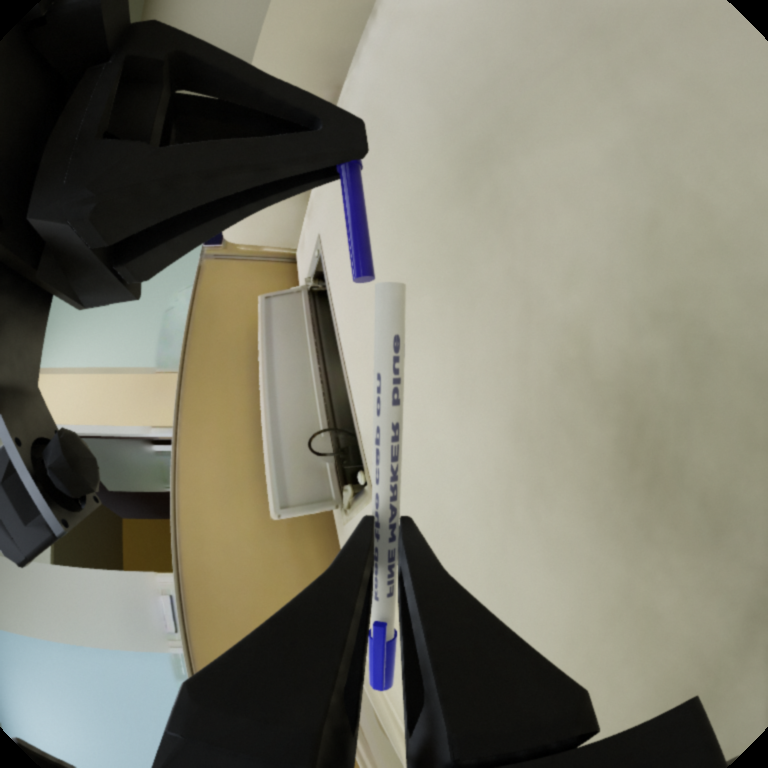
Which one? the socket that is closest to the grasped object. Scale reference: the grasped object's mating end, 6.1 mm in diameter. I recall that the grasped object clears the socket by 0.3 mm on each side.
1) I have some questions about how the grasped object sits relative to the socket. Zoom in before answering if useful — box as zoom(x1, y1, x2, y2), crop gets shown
zoom(280, 180, 440, 340)
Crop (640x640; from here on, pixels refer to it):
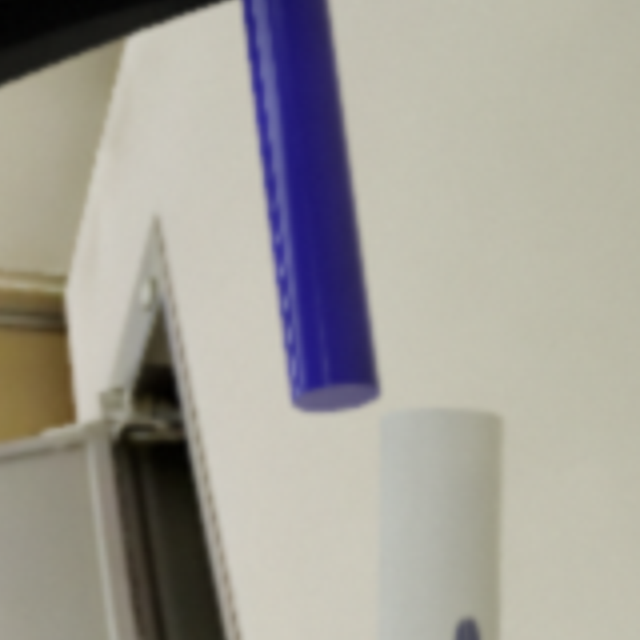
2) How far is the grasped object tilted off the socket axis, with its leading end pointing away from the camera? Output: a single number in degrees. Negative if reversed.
-7
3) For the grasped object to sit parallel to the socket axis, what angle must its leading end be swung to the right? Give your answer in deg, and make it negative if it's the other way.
-9
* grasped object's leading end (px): x=336, y=398
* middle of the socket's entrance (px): x=442, y=418
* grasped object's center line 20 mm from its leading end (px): x=302, y=137
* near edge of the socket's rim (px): x=444, y=410
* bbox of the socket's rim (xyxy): [391, 410, 493, 425]
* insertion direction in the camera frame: [-0.02, 0.99, 0.12]
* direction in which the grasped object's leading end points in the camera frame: [0.13, 0.99, 0.00]
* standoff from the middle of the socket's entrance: 1.2 mm
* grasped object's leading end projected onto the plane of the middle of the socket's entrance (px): x=336, y=416
